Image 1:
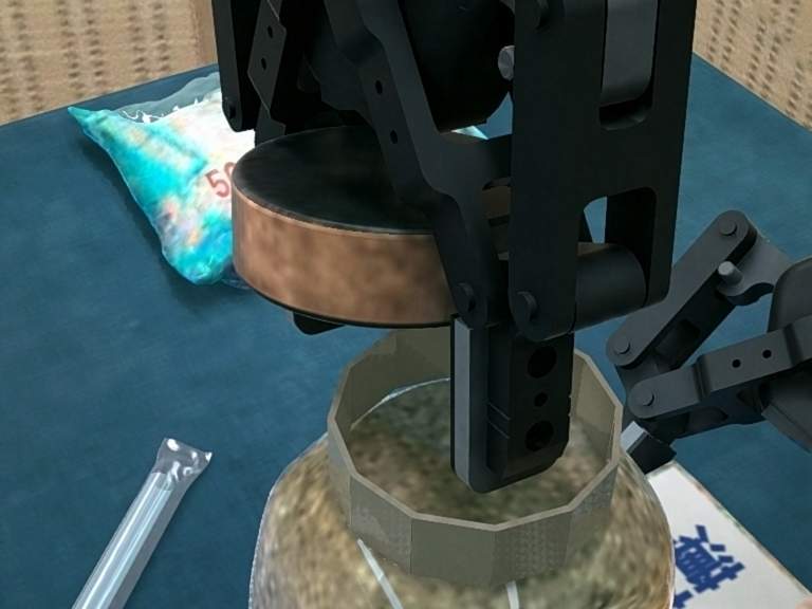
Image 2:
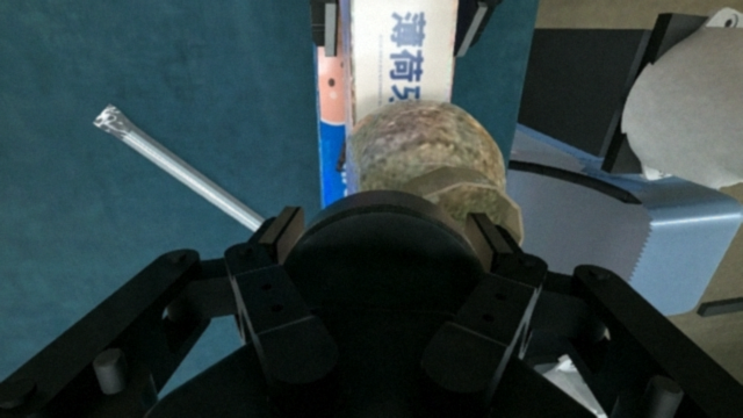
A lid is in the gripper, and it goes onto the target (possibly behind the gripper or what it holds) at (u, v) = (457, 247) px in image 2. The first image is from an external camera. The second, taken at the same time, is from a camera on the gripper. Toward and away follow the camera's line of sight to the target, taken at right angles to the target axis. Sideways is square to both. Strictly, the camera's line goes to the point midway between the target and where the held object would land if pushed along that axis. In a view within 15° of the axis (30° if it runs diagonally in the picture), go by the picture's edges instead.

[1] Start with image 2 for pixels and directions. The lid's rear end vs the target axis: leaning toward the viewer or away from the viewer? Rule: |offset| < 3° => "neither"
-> Toward
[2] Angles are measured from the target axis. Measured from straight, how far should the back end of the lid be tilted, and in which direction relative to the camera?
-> 15°, away from the camera
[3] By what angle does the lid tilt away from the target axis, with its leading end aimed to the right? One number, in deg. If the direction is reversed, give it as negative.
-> +7
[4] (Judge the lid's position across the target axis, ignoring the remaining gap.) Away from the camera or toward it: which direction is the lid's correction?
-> Away from the camera.
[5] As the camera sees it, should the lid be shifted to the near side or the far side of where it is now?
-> the far side
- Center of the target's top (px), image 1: [476, 412]
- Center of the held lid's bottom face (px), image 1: [390, 263]
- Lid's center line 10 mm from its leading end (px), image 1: [392, 218]
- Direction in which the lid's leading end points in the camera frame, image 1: [-0.04, 0.91, 0.42]
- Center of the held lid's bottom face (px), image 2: [382, 277]
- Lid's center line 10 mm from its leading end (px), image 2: [382, 292]
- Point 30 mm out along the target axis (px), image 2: [493, 296]
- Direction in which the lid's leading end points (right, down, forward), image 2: [0.04, -0.30, 0.95]
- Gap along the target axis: 14 mm
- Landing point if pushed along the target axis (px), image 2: [375, 255]
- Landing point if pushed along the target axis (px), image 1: [390, 311]
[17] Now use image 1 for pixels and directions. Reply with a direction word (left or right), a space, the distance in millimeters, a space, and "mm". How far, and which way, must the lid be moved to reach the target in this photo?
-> right 19 mm
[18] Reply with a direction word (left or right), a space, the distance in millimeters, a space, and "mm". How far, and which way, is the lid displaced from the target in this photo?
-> left 19 mm
